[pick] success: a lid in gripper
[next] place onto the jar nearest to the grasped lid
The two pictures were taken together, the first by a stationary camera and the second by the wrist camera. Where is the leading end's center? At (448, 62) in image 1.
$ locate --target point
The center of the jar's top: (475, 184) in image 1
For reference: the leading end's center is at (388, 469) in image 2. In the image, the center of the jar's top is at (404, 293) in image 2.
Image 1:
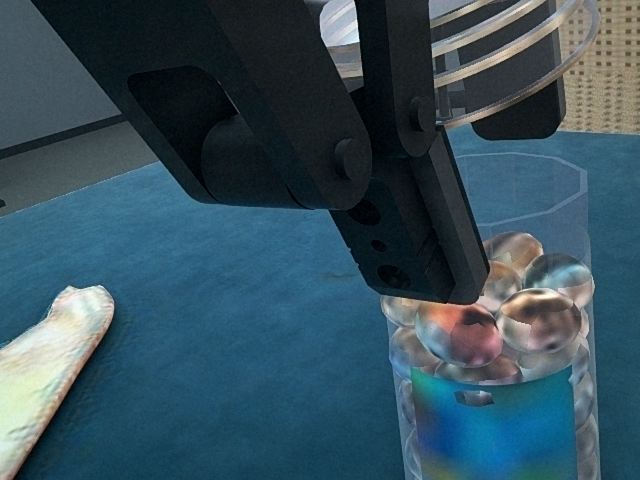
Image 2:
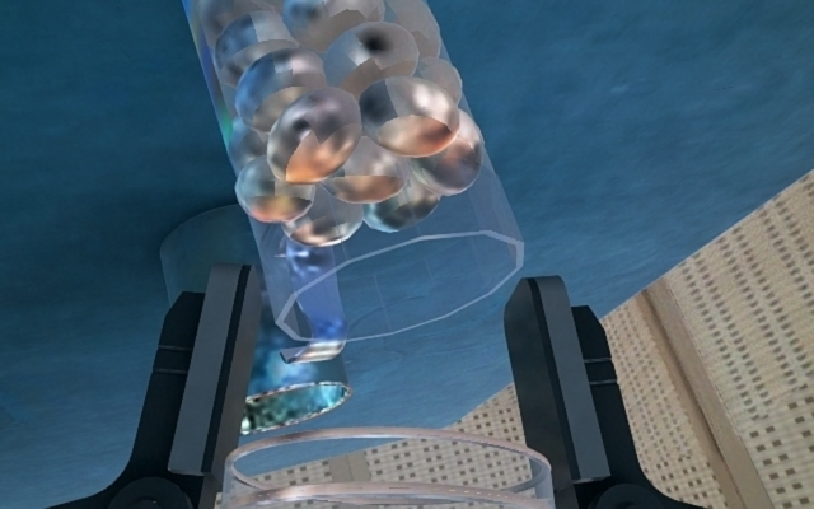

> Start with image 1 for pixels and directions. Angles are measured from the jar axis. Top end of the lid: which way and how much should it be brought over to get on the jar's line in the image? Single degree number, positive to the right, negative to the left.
11°
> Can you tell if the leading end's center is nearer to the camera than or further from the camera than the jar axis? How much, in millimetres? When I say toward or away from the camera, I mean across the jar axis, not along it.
11.0 mm nearer
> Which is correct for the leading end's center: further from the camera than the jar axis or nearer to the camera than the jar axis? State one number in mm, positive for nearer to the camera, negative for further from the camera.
11.0
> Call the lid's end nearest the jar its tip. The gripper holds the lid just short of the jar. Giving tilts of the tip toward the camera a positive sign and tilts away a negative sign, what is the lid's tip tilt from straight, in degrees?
-14°
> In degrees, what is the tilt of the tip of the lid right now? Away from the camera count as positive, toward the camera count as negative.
+14°
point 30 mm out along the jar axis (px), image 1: (465, 52)
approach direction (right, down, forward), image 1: [0.17, 0.90, 0.39]
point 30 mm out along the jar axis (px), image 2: (452, 449)
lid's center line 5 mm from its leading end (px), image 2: (387, 499)
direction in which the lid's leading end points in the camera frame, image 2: [0.01, -0.87, 0.49]
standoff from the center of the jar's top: 30.0 mm
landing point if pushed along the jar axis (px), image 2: (345, 310)
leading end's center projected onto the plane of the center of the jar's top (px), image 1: (460, 203)
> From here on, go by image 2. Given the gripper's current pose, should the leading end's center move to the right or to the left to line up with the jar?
right
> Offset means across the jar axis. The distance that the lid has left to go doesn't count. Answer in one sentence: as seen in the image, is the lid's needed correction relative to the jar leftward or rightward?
Its needed correction is rightward.
